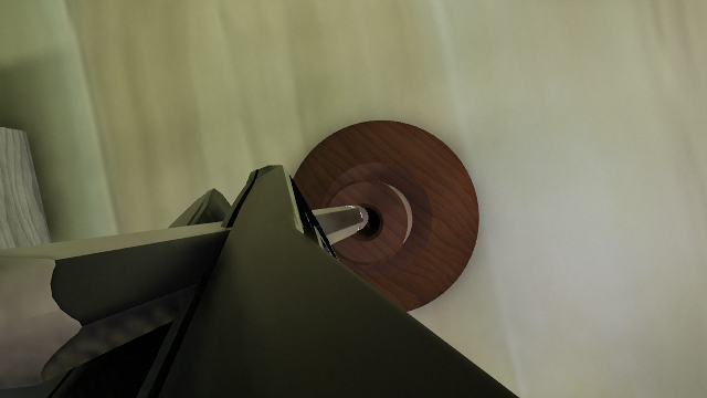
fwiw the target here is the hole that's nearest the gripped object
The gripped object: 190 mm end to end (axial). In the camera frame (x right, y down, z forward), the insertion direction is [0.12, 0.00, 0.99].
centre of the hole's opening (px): (364, 222)
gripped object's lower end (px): (357, 217)
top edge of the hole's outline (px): (364, 205)
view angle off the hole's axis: 6.2 deg
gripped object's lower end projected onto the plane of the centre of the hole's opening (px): (357, 217)
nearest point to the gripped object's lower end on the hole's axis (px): (364, 222)
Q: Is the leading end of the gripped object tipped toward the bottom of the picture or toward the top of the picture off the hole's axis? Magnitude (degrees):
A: up, 0.4 deg
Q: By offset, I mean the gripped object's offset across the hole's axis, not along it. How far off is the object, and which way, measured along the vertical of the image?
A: 2 mm toward the top
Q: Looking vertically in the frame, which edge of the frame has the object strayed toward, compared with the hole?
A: The top edge
